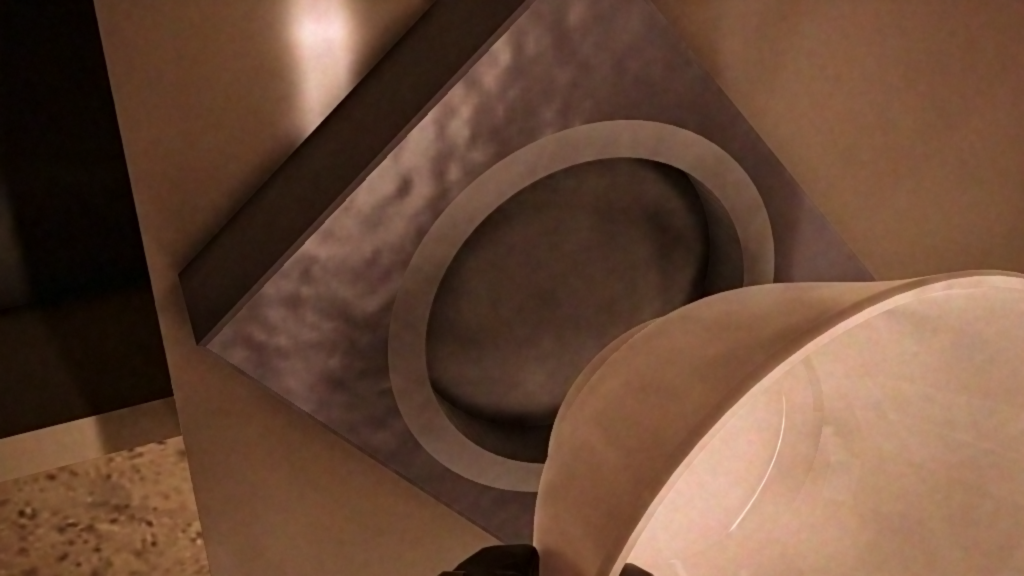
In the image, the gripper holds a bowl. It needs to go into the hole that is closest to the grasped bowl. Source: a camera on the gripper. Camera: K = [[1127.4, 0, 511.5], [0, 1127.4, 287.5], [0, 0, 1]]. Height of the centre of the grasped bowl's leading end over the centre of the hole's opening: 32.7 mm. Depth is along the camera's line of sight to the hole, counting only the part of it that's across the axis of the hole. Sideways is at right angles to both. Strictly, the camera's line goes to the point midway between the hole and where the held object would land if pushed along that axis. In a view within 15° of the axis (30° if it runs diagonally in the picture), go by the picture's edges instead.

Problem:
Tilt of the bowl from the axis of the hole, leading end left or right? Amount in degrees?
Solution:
8° left

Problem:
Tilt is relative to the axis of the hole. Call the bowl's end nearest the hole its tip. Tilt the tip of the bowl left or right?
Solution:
Right

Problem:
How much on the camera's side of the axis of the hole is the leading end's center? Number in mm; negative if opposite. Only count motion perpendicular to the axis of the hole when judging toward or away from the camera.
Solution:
-8.7

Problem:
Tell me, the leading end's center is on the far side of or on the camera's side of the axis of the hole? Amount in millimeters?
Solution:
8.7 mm to the far side

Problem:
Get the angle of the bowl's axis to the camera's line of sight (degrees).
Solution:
46

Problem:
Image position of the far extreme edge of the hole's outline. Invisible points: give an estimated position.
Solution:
[670, 415]

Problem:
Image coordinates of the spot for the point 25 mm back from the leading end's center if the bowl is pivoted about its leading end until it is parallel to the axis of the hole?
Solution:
[714, 498]

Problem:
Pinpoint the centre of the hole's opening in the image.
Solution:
[591, 320]

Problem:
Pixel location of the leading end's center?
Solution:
[657, 429]

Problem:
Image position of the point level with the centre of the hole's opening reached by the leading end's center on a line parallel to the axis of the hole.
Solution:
[595, 353]

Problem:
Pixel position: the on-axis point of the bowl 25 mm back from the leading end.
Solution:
[726, 486]

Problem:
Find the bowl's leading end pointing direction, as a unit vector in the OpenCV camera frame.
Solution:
[-0.46, -0.37, 0.81]
